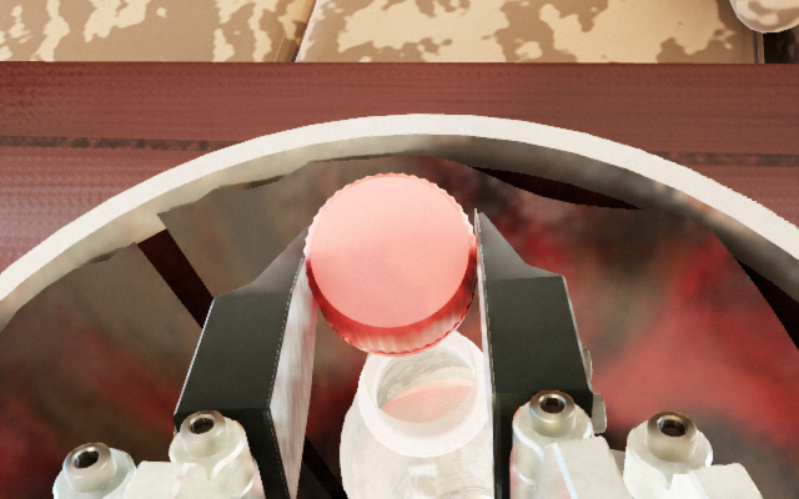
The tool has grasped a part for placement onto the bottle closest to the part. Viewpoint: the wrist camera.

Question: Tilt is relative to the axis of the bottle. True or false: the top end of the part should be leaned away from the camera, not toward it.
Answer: True
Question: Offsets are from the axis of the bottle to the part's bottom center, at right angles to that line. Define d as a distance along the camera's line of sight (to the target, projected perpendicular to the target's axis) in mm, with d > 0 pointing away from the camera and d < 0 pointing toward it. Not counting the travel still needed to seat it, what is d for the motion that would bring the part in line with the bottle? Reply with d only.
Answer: -4
